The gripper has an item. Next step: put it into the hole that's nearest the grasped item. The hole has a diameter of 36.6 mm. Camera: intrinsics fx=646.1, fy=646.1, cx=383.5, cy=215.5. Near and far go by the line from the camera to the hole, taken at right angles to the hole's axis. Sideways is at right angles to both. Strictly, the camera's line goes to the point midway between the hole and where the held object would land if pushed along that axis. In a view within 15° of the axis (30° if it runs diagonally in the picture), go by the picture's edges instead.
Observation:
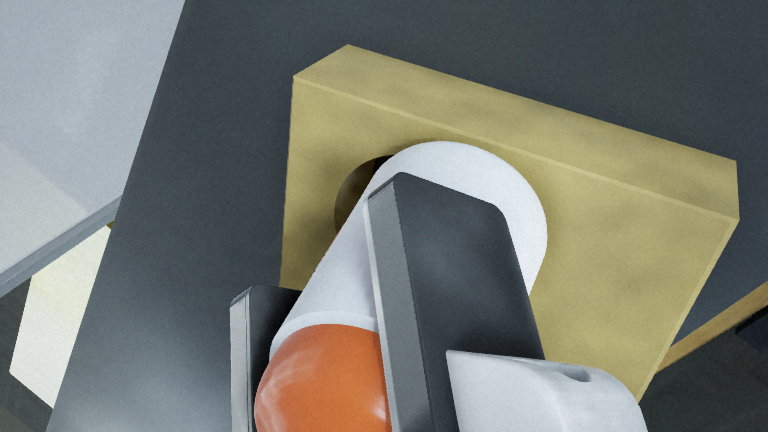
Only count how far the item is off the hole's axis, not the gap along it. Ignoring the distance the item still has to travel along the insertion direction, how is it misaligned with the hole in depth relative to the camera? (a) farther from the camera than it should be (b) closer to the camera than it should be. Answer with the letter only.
b
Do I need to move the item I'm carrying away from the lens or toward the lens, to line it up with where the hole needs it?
I need to move it away from the lens.
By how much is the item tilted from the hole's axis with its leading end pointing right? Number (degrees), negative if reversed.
-4.6
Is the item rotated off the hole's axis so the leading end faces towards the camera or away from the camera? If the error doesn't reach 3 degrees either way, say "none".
none
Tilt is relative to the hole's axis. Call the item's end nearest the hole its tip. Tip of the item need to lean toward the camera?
No
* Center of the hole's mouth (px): [413, 236]
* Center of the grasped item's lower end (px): [456, 218]
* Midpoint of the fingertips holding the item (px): [357, 254]
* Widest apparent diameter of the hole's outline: 178 px
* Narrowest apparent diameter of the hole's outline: 140 px
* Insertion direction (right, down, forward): [0.40, -0.47, 0.79]
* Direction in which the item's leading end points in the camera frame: [0.35, -0.54, 0.76]
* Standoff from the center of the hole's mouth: 2.4 mm
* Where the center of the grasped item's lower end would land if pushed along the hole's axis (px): [460, 213]
